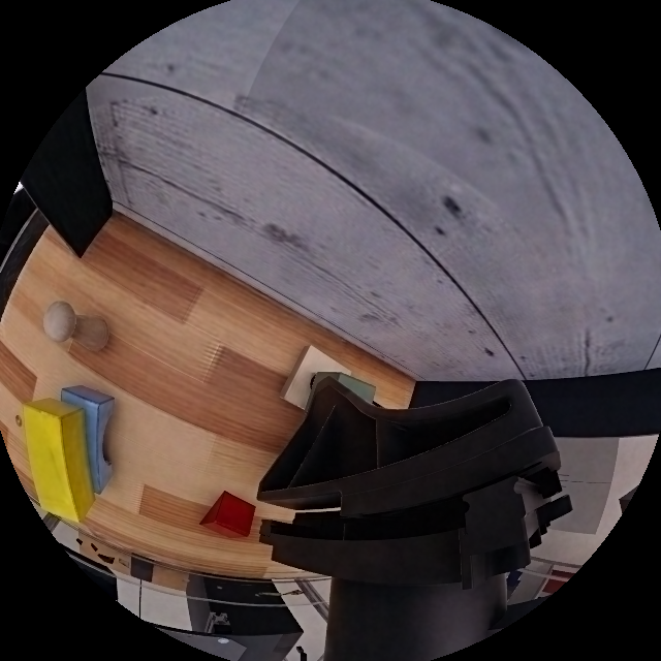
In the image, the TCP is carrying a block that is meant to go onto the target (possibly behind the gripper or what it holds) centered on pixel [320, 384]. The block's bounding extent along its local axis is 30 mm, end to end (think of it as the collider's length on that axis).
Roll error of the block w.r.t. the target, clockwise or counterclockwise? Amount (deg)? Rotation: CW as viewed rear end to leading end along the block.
counterclockwise, 7.8 deg
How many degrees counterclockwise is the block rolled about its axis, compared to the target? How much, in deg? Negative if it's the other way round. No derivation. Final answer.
7.8
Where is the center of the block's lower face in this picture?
[327, 398]
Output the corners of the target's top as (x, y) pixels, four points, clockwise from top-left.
[310, 344], [352, 371], [330, 421], [283, 398]
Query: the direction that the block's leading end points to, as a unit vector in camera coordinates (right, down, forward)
[-0.51, 0.14, 0.85]
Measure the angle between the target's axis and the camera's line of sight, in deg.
28.6 deg
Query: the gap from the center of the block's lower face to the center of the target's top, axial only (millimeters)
15 mm
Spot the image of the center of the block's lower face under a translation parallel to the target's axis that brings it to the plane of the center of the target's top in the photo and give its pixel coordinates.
[317, 395]
